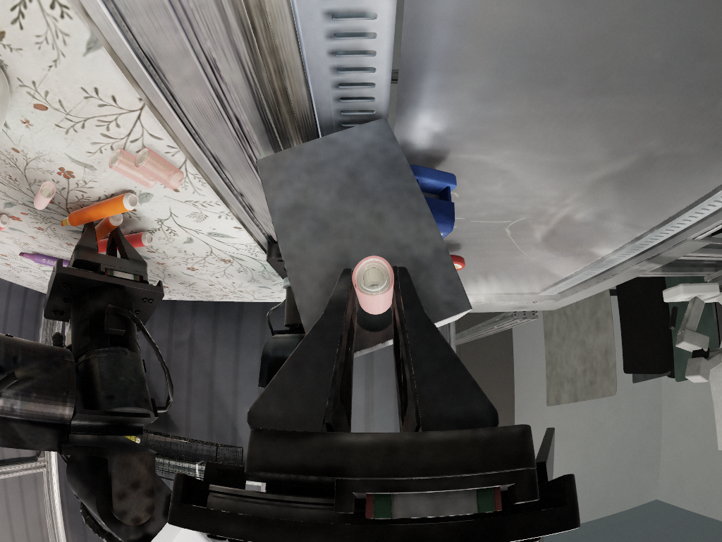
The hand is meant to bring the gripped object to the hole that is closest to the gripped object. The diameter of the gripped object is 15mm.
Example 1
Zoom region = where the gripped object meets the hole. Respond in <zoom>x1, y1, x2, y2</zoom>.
<zoom>330, 240, 440, 350</zoom>
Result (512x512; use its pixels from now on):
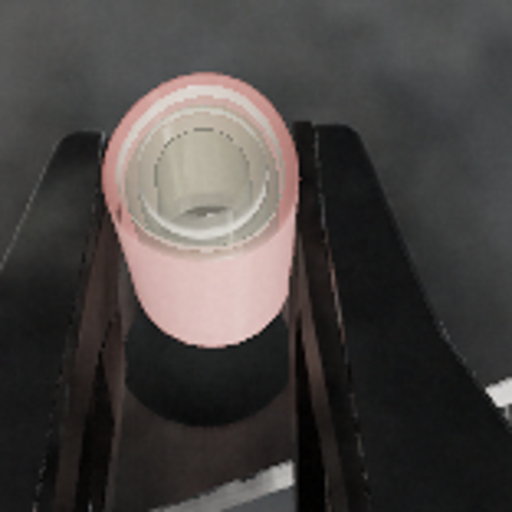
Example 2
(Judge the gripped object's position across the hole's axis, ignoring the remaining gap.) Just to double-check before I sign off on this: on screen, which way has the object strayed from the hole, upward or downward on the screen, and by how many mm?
Upward, 5.6 mm
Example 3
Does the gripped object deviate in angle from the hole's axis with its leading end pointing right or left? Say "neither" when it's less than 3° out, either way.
neither
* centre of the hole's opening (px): (205, 330)
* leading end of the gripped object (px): (212, 268)
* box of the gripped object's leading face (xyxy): [132, 191, 292, 346]
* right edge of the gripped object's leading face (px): (292, 267)
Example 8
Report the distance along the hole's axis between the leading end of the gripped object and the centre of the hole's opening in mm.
Unclear from nearly end-on: about 0 to 13 mm. A look from the side would help.
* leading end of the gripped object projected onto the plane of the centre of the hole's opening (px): (212, 271)
